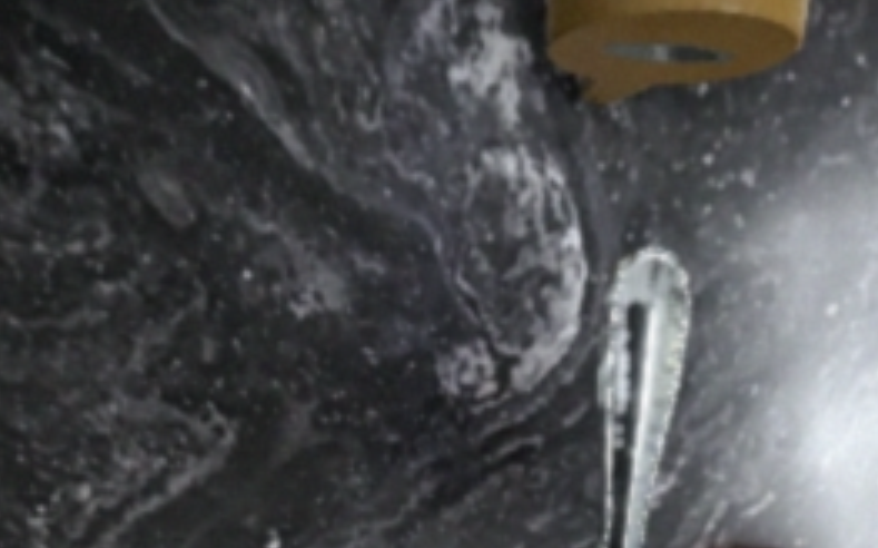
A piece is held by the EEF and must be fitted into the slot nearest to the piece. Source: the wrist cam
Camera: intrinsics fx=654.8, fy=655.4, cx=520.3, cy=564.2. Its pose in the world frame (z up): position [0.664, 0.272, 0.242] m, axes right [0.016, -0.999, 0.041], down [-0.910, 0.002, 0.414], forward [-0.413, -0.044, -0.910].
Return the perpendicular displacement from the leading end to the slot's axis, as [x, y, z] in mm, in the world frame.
[0.0, 0.9, 2.3]

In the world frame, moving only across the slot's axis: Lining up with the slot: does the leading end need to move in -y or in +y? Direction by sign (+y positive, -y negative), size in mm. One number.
+0.9

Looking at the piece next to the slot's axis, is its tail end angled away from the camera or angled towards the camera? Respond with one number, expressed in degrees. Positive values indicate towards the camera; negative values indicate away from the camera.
+4

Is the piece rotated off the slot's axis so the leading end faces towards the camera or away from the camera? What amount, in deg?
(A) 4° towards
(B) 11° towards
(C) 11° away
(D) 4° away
D

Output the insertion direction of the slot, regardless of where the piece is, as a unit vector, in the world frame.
[1.00, 0.00, 0.00]

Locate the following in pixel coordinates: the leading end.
(654, 245)

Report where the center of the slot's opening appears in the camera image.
(669, 53)

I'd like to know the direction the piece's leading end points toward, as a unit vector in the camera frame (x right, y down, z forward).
[0.04, -0.93, -0.36]

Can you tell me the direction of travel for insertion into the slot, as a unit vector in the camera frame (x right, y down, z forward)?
[0.02, -0.91, -0.41]

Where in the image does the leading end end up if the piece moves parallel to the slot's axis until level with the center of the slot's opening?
(671, 57)
